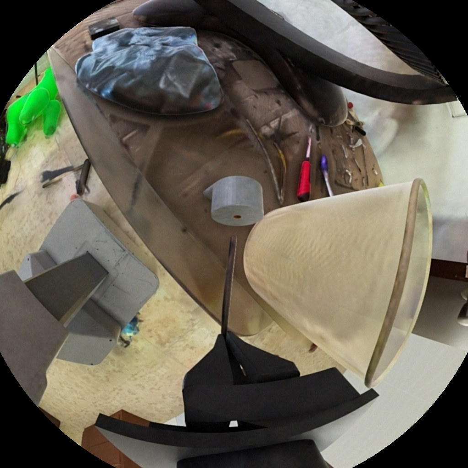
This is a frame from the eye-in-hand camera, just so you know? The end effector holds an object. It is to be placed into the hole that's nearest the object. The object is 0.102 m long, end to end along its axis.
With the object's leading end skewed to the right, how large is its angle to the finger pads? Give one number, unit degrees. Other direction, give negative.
1

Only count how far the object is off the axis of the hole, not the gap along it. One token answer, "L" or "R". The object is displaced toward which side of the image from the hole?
L

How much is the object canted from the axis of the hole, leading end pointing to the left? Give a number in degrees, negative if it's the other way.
-5

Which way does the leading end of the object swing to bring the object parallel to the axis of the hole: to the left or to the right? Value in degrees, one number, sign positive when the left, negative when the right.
5

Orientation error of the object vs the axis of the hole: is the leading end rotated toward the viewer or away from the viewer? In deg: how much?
Toward, 14°
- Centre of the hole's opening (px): (237, 216)
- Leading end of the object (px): (233, 234)
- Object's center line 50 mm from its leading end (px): (227, 299)
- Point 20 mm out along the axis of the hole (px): (237, 241)
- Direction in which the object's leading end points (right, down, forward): [0.09, -0.99, 0.06]
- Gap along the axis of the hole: 15.2 mm
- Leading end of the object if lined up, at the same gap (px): (237, 235)
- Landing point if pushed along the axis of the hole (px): (234, 216)
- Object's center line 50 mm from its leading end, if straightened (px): (232, 303)
